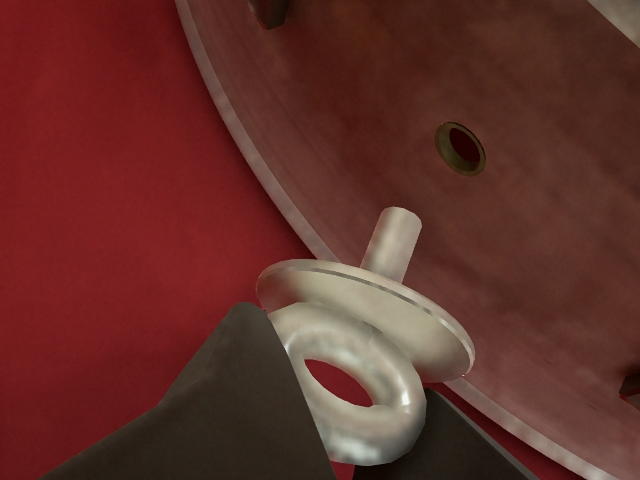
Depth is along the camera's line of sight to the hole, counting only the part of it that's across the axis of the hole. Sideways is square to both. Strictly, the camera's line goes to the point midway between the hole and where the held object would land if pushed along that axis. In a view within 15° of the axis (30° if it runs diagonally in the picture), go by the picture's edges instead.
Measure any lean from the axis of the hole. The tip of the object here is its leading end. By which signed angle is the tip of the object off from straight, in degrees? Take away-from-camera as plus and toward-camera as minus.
+6°
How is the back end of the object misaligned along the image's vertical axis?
Tilted down
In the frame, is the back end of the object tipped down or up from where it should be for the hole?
down
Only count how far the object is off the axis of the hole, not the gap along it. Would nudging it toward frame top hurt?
No
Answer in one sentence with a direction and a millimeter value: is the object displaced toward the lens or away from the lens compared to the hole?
It is displaced 6.4 mm away from the lens.
